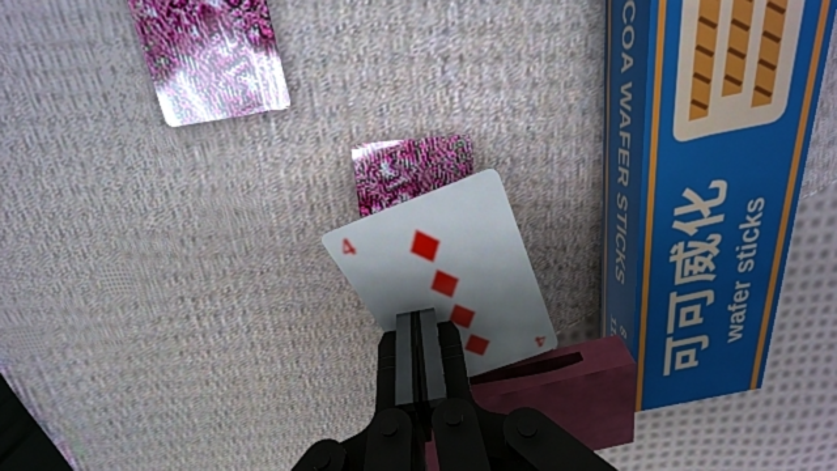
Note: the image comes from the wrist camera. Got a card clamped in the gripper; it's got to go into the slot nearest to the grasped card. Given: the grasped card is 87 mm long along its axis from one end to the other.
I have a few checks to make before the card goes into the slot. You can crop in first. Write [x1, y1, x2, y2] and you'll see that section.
[340, 120, 660, 440]
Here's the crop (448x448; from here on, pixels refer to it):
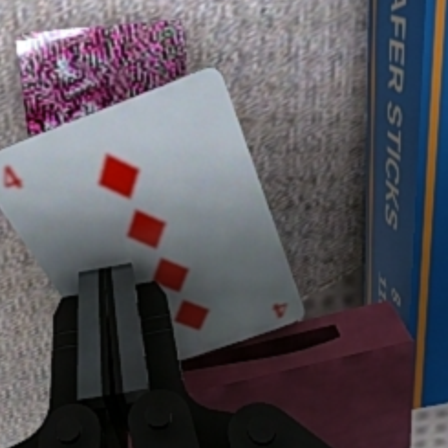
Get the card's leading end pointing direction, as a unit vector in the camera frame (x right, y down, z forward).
[0.39, 0.73, 0.56]
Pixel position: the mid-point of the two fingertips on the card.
x=114, y=311
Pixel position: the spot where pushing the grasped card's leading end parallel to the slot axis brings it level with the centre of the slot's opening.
x=214, y=360
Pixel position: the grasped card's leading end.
x=211, y=349
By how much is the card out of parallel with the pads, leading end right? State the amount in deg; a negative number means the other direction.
12
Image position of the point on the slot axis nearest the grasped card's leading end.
x=231, y=346
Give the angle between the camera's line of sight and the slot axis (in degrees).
35 degrees
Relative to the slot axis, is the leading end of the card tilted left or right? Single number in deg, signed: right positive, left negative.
8
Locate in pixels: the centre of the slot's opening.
x=234, y=357
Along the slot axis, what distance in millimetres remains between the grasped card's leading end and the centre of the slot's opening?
5.3 mm
